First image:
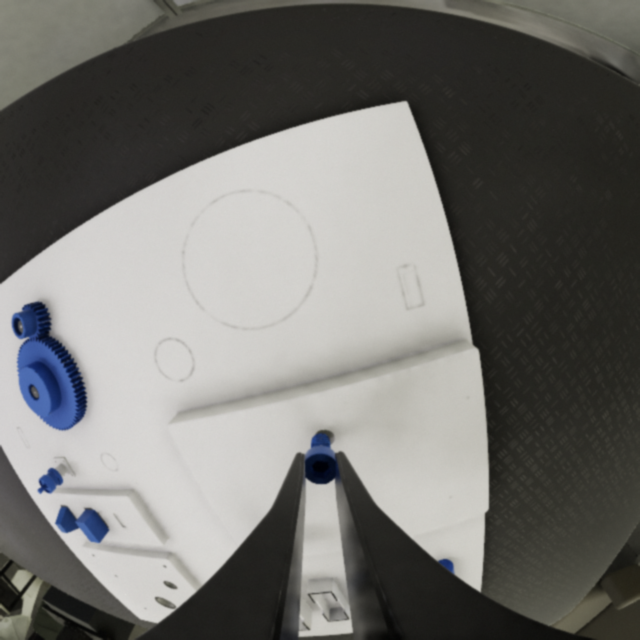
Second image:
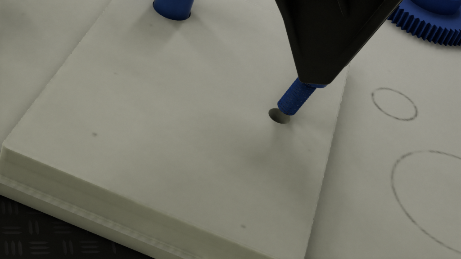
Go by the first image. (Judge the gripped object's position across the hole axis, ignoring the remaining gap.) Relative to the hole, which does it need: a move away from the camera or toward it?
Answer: away

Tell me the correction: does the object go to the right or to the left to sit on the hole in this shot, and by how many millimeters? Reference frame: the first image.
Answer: To the right, 1.6 millimeters

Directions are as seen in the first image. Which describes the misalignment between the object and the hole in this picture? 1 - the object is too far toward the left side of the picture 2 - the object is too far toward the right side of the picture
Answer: 1

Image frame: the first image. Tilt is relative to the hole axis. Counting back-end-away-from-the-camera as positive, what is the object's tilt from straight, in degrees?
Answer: -12 degrees
